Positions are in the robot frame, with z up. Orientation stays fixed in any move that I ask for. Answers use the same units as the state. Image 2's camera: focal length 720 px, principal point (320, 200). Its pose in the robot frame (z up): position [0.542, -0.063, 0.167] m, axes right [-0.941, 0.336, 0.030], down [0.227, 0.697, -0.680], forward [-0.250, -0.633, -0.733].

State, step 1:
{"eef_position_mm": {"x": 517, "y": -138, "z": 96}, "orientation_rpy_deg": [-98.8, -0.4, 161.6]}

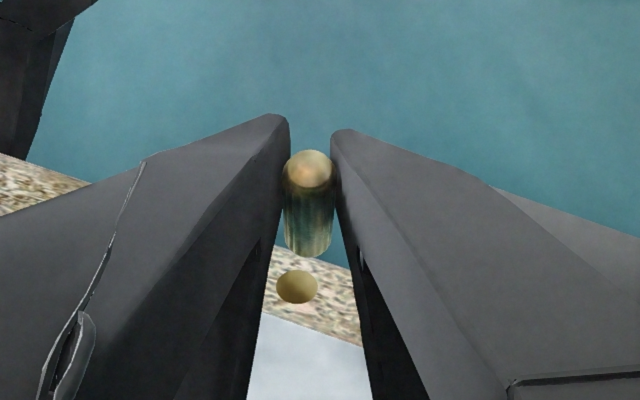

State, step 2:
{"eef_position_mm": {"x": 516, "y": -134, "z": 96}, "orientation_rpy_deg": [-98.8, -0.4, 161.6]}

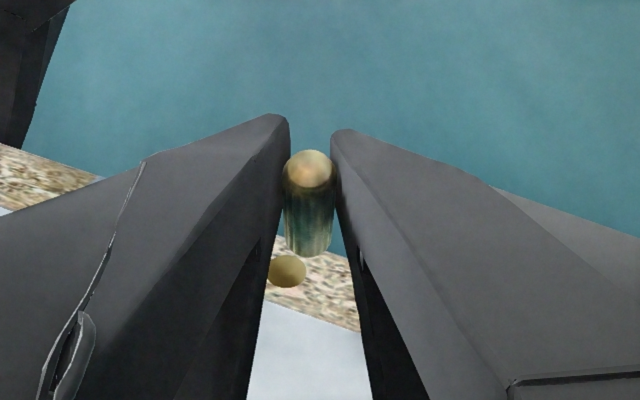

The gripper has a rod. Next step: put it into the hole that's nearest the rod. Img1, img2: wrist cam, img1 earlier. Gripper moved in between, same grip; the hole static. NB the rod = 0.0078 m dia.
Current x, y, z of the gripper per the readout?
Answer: {"x": 516, "y": -134, "z": 96}
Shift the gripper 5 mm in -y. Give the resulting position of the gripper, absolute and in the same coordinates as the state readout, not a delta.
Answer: {"x": 516, "y": -139, "z": 96}
